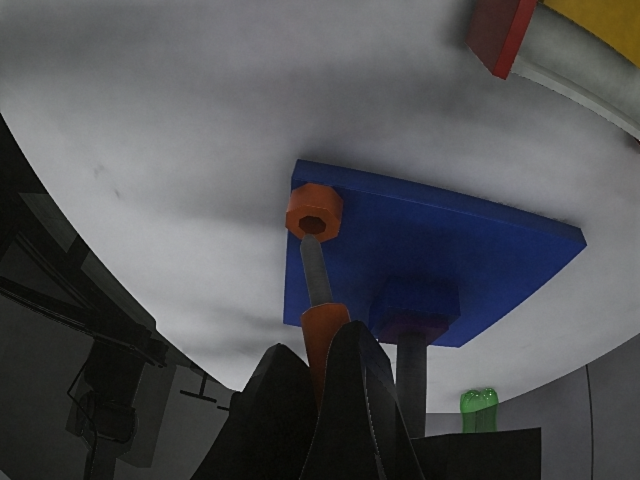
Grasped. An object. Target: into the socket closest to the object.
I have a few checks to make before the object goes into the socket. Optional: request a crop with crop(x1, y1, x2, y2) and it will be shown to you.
crop(200, 130, 380, 310)
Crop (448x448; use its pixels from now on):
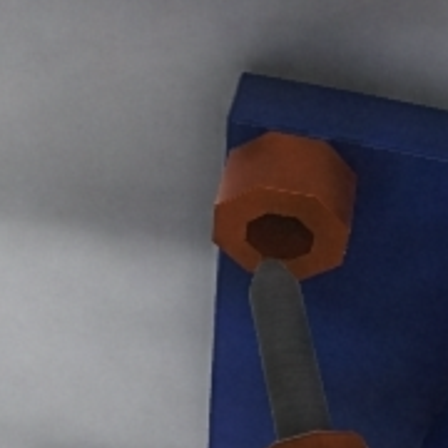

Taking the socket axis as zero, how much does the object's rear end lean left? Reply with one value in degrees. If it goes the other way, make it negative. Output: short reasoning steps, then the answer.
Leading end at (269, 264)
20 mm back along its center line: (296, 395)
If it were straight, that would be at (243, 389)
The difference has a component of 53.0 px right
At about 7.98 px/mm, that's 53.0 / 7.98 = 6.6 mm
Its rear end leans asin(6.6 / 20) = 19° that way, so its leading end points left
=> -19

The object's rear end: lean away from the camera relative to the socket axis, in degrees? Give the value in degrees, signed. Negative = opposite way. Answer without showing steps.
3

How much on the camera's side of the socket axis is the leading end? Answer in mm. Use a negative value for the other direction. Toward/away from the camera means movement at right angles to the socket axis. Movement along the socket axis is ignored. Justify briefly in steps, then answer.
Leading end at (269, 264), socket at (279, 237)
Gap along the axis ≈ 7.5 mm
Pushed straight in, it lands at (277, 224)
Its miss has a component of 12.4 px toward the camera
Scale that way ≈ 4.4 px/mm
Offset = 12.4 / 4.4 = 2.8 mm
=> 2.8

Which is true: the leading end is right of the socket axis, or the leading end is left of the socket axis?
left

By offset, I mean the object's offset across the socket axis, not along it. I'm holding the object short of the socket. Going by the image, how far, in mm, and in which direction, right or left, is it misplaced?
0.7 mm, left
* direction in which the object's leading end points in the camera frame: [-0.19, -0.83, 0.52]
